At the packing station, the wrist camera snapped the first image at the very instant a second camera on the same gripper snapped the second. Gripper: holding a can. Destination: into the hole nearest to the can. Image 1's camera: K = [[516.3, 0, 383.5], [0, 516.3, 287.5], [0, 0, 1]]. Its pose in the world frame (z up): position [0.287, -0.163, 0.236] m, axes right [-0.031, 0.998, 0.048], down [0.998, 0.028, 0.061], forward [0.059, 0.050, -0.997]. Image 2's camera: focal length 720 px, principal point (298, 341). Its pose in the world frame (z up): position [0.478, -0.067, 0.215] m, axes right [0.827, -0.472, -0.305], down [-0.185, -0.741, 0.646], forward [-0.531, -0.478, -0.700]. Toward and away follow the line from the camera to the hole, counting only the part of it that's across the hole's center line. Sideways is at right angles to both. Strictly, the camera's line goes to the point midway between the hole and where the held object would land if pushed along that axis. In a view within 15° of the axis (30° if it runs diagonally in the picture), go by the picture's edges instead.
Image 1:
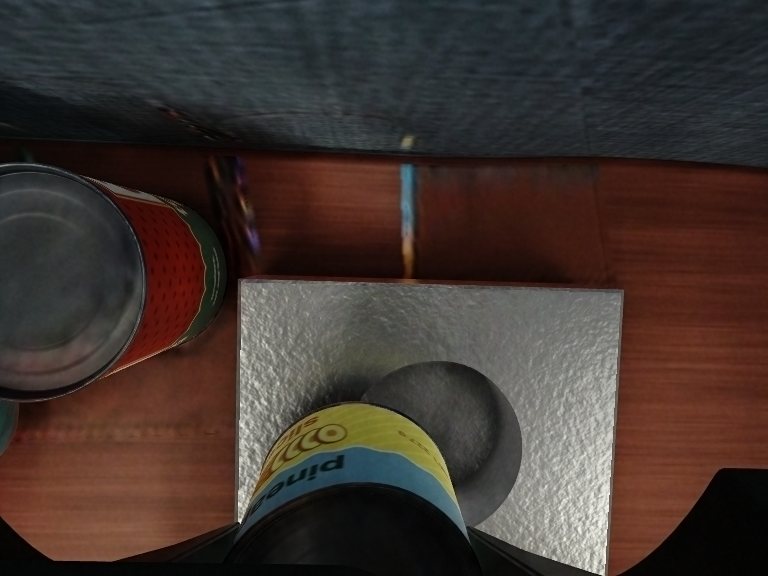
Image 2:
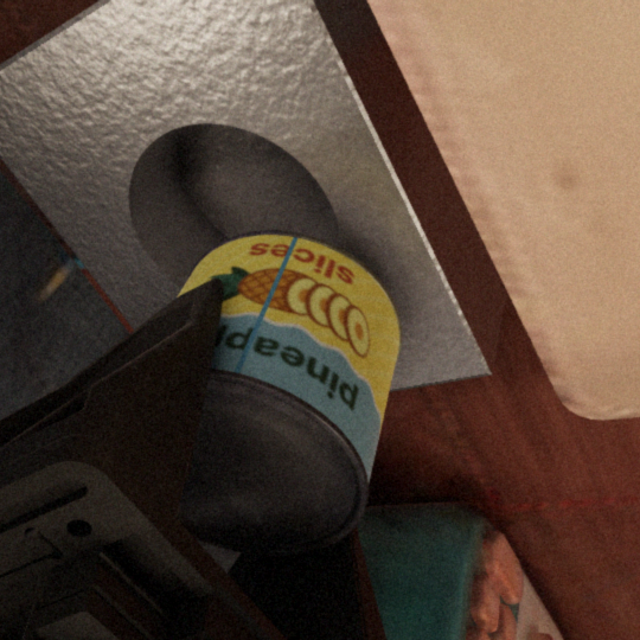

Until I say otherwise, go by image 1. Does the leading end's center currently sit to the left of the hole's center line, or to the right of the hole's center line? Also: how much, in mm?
29.2 mm left
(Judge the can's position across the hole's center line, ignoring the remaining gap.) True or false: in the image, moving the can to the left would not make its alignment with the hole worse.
False
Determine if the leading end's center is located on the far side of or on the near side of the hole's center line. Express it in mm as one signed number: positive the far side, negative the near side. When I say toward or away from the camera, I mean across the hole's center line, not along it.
4.3
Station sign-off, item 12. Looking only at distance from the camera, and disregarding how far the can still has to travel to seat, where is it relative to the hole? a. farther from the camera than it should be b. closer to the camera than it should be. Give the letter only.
a
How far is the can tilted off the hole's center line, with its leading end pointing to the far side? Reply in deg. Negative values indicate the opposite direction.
-3.9
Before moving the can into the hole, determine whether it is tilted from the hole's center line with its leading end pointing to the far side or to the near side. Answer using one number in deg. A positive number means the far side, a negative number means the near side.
-3.9
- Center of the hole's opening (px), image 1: (433, 450)
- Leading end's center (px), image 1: (355, 493)
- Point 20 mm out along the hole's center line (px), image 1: (442, 473)
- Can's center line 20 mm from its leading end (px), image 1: (353, 529)
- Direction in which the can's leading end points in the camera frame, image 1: [-0.02, -0.13, 0.99]
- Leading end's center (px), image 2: (290, 325)
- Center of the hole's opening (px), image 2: (231, 230)
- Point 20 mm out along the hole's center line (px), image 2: (204, 270)
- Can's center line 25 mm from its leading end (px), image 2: (267, 384)
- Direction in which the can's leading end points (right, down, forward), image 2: [0.23, -0.65, 0.73]
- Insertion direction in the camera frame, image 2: [0.30, -0.65, 0.70]
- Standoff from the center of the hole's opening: 13.6 mm
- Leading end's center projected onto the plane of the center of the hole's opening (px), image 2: (304, 296)
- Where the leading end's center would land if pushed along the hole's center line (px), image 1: (355, 476)
